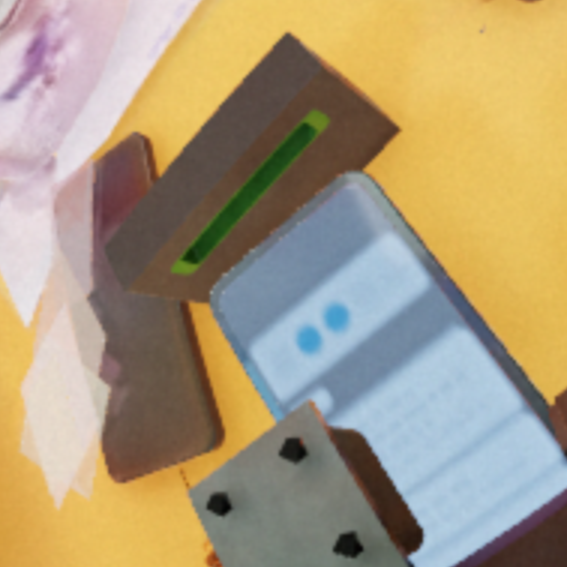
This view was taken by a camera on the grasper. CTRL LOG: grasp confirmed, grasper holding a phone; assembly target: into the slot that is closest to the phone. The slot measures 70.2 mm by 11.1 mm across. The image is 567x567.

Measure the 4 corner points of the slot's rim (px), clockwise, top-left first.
(303, 121), (319, 131), (198, 264), (179, 260)
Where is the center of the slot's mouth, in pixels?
(247, 196)
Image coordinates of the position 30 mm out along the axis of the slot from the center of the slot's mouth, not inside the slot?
(289, 255)
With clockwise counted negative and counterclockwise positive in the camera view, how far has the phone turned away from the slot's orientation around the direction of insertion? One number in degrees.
-6°
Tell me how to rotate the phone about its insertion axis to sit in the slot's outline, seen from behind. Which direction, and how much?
Counterclockwise, 6 degrees
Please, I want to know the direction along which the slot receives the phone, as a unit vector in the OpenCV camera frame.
[-0.59, -0.71, 0.39]
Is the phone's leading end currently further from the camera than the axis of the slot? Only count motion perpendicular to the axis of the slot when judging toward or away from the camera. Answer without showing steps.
No
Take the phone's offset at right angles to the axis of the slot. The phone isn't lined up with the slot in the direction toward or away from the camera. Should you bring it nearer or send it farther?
Farther
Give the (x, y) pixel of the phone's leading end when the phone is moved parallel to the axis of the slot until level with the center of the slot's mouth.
(237, 170)
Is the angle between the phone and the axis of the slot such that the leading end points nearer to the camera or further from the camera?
Nearer
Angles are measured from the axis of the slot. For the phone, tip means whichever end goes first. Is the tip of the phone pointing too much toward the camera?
Yes
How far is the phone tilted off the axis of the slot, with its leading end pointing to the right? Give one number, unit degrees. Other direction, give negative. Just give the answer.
2
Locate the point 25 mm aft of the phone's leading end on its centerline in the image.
(321, 291)
